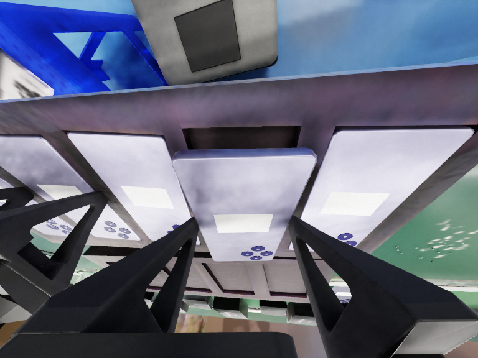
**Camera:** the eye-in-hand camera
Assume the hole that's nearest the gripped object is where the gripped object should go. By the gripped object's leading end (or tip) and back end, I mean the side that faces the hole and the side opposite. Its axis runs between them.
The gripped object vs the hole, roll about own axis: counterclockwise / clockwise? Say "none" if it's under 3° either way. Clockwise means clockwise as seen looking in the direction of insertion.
none
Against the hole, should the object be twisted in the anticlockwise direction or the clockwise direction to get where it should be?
anticlockwise
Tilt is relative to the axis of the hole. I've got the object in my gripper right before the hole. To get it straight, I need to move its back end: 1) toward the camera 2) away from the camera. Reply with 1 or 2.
1
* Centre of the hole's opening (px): [243, 208]
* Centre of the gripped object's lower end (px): [242, 223]
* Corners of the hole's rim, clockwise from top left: [180, 127], [302, 124], [274, 247], [217, 244]
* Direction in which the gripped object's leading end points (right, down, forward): [-0.01, -0.69, 0.73]
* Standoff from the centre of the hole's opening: 15.0 mm
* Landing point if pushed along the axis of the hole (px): [243, 210]
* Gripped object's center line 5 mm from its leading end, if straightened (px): [242, 228]
